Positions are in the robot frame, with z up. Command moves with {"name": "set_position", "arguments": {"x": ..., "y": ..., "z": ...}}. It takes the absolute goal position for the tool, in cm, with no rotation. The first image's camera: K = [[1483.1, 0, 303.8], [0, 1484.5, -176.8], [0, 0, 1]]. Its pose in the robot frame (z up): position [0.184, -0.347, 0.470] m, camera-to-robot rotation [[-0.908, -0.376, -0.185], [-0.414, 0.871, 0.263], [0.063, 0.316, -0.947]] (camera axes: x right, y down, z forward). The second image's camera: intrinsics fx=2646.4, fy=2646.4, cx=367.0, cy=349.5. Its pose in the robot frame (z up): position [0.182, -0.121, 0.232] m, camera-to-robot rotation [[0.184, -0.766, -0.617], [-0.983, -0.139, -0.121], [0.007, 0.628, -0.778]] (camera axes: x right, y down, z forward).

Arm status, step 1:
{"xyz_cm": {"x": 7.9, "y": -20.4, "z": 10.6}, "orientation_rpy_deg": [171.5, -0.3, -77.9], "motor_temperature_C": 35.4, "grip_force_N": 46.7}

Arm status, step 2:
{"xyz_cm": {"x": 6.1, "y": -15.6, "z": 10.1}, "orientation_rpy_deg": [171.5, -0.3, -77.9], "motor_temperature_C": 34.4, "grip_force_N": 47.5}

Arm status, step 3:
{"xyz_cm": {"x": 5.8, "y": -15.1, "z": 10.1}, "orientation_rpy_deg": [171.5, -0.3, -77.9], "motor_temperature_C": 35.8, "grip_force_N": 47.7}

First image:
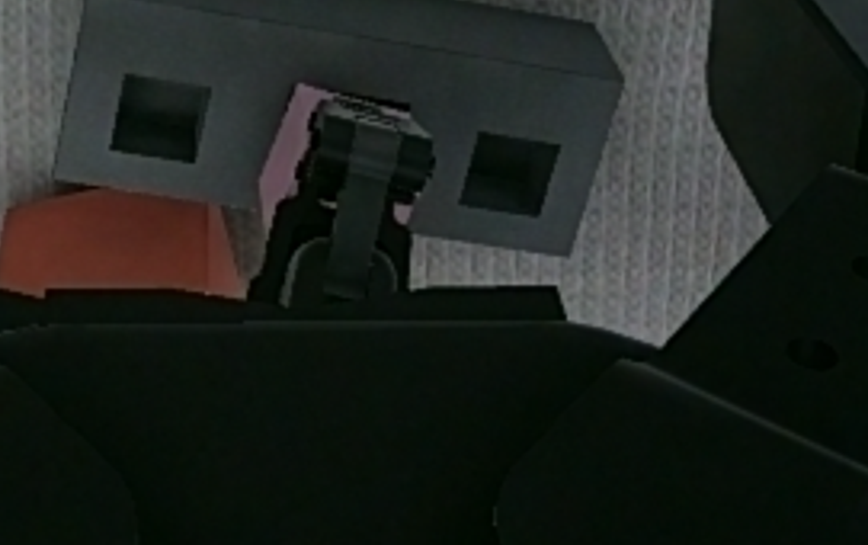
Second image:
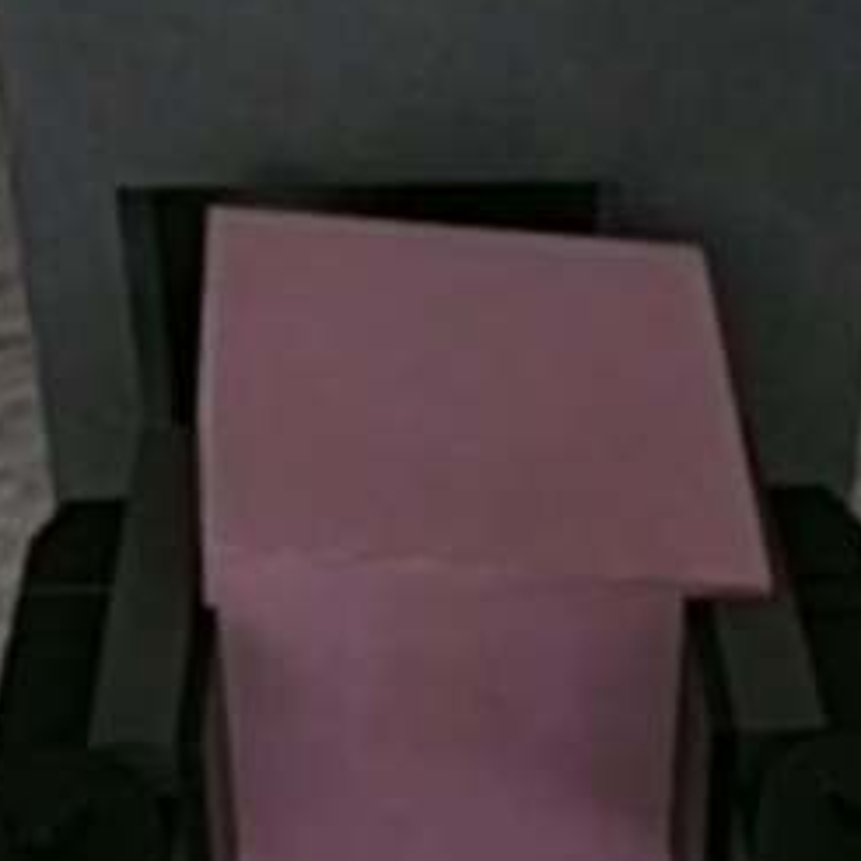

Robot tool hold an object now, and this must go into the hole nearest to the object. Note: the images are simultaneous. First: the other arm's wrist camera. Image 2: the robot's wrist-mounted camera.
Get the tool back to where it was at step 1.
{"name": "set_position", "arguments": {"x": 7.9, "y": -20.4, "z": 10.6}}

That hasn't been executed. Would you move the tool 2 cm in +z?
{"name": "set_position", "arguments": {"x": 5.8, "y": -15.1, "z": 12.1}}

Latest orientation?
[171.5, -0.3, -77.9]
